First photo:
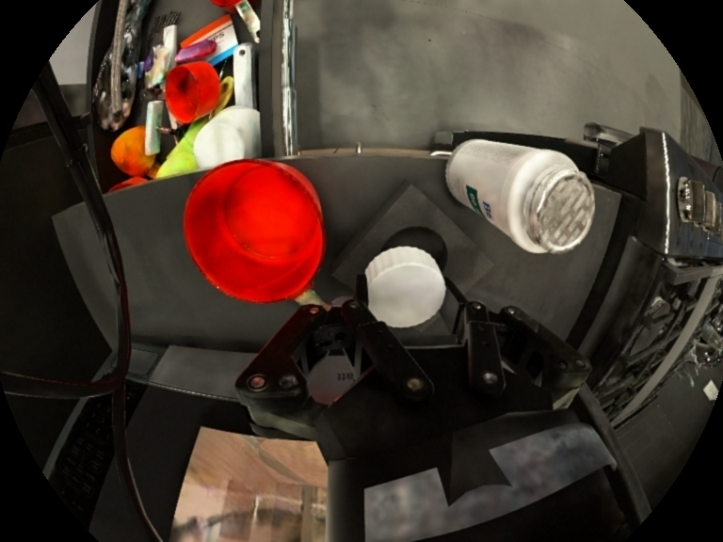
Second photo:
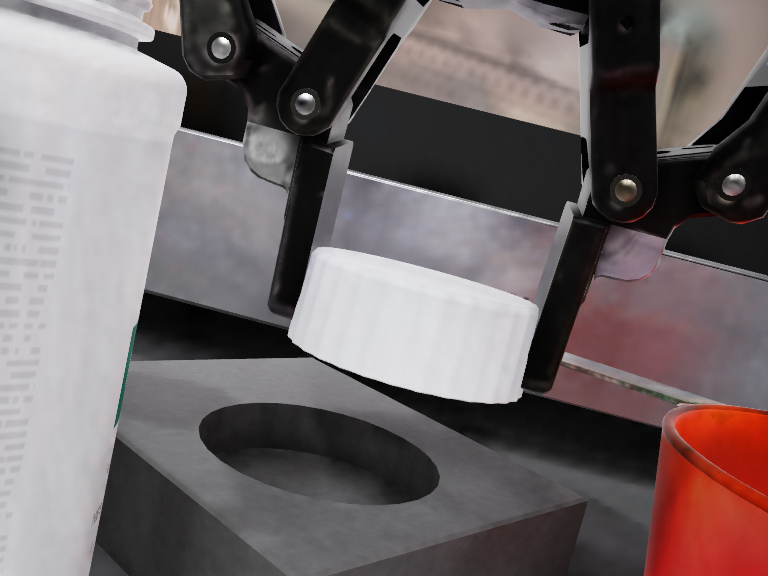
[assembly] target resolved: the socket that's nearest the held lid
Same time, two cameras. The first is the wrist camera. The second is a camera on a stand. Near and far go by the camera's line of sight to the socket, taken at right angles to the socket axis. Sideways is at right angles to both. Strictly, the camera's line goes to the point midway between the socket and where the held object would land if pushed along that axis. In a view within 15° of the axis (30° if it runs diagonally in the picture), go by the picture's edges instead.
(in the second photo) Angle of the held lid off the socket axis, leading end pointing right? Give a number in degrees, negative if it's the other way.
-1
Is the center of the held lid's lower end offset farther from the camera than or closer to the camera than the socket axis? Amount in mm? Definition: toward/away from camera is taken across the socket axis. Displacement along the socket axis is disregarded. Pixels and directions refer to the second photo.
farther, 3 mm
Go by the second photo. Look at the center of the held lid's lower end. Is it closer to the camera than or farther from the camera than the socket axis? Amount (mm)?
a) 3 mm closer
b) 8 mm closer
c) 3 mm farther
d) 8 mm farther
c
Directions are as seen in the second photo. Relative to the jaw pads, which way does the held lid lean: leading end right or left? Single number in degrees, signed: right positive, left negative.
1
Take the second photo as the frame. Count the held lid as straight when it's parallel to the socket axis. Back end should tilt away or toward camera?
toward
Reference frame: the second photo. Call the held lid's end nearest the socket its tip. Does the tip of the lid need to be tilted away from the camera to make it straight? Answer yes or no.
yes
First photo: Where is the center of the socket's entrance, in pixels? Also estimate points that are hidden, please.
(414, 260)
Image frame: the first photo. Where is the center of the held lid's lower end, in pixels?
(401, 280)
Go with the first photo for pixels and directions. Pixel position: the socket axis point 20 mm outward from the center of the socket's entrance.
(420, 273)
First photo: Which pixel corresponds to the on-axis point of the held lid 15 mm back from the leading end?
(405, 294)
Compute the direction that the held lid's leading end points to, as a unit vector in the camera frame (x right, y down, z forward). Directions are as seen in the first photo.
[-0.03, -0.54, 0.84]
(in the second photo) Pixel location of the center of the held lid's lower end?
(404, 362)
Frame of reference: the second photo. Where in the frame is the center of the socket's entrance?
(321, 447)
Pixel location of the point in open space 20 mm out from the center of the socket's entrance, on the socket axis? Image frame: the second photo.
(342, 359)
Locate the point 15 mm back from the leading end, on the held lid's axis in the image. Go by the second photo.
(422, 295)
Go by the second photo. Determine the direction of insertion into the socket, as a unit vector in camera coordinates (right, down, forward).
[-0.23, 0.96, 0.15]
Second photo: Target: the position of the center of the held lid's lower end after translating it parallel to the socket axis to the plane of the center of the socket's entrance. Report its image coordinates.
(380, 456)
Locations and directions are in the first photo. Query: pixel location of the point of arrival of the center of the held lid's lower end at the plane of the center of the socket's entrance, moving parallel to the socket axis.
(396, 265)
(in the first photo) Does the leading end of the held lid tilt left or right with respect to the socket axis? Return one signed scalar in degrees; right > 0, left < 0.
2
